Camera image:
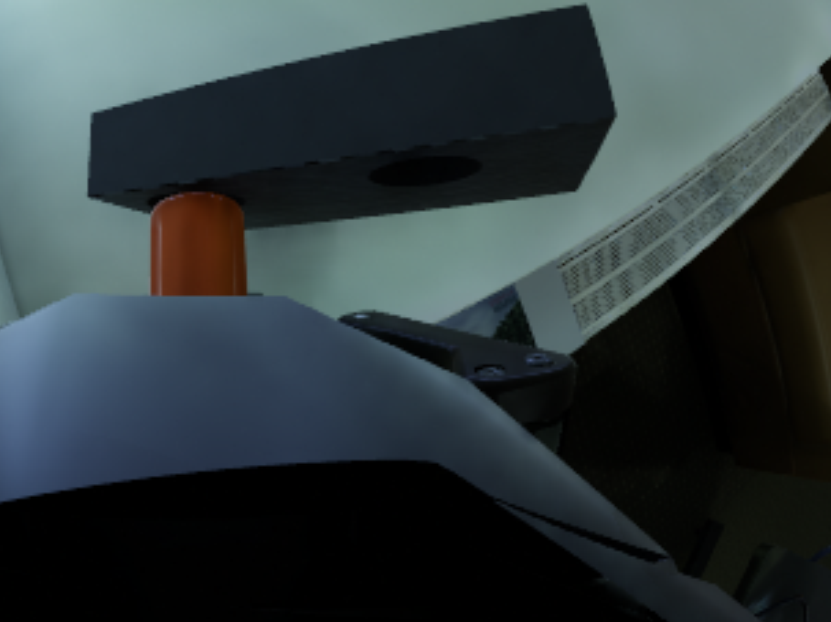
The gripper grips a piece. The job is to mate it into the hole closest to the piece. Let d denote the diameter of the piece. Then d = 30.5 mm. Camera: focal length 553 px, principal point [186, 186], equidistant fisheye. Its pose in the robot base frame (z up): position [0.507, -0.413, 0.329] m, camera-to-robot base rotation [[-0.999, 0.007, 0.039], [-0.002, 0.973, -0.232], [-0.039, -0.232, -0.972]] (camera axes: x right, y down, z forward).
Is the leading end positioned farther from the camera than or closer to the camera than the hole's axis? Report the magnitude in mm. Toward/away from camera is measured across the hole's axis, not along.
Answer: Unclear from this view: probably between 25.0 mm closer and 5.0 mm closer. A closer look or another angle would help.

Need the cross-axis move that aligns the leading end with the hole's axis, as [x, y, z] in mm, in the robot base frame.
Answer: [0.5, 0.0, -11.4]

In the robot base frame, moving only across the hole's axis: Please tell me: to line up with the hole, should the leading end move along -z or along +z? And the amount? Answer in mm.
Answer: Can't tell exactly from this view: probably between 24.0 mm -z and 4.0 mm -z. A closer look or another angle would help.

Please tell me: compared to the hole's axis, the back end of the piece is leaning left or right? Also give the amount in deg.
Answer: right, 1 deg

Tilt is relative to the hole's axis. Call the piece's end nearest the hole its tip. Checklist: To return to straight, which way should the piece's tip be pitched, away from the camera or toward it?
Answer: The tip should be pitched 11° toward the camera.

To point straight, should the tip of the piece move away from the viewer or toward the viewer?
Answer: toward

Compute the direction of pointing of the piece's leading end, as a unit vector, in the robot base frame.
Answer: [0.02, -0.98, -0.19]

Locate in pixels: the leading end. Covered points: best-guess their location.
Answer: [196, 206]

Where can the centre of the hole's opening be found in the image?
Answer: [196, 203]

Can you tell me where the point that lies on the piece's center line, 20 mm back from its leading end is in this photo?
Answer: [198, 264]

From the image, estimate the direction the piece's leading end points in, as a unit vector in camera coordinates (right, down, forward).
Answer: [-0.01, -0.91, 0.42]

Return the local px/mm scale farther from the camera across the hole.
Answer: 0.6

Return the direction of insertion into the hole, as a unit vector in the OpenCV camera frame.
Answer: [0.00, -0.97, 0.23]

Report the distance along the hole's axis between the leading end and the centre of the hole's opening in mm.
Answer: 3.3 mm

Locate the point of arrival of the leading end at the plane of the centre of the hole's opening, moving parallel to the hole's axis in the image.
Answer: [196, 196]

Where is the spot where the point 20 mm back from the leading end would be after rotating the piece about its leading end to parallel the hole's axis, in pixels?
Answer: [196, 266]

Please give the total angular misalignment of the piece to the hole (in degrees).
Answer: 11 deg
